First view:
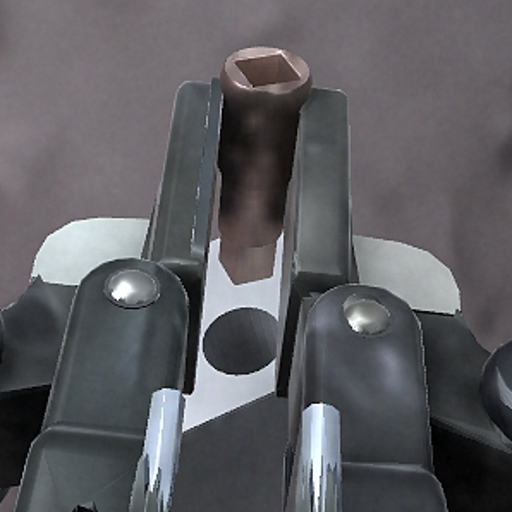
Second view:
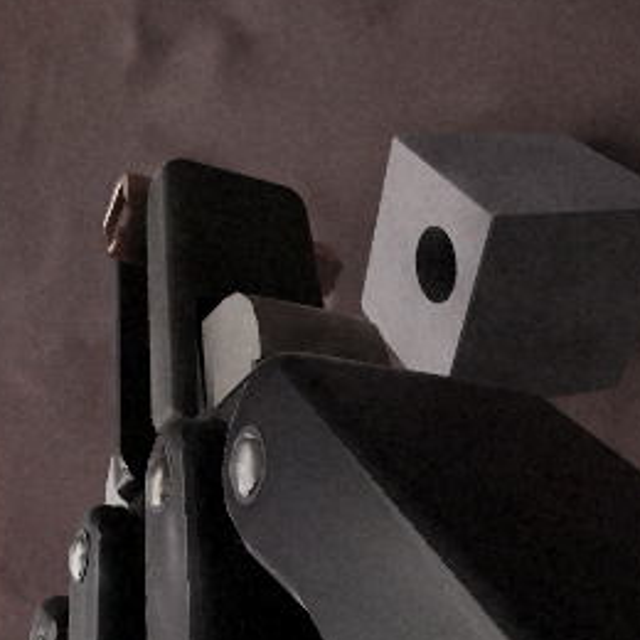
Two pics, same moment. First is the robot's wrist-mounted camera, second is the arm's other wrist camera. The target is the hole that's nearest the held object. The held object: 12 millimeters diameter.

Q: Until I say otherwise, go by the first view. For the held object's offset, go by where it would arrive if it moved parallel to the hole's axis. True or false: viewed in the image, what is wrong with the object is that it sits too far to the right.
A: True
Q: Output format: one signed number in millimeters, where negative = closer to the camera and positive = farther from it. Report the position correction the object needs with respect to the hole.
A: 4.1
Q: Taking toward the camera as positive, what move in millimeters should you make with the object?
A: -4.1 mm
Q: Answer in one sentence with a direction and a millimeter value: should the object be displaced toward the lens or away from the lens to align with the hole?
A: It should be displaced 4.1 mm away from the lens.
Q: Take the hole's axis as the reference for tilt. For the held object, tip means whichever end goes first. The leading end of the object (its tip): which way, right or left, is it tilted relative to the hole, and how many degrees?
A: Left, 17°
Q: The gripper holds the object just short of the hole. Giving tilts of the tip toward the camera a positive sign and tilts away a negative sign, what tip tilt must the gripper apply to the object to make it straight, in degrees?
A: -7°
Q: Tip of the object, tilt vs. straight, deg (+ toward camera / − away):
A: 7°
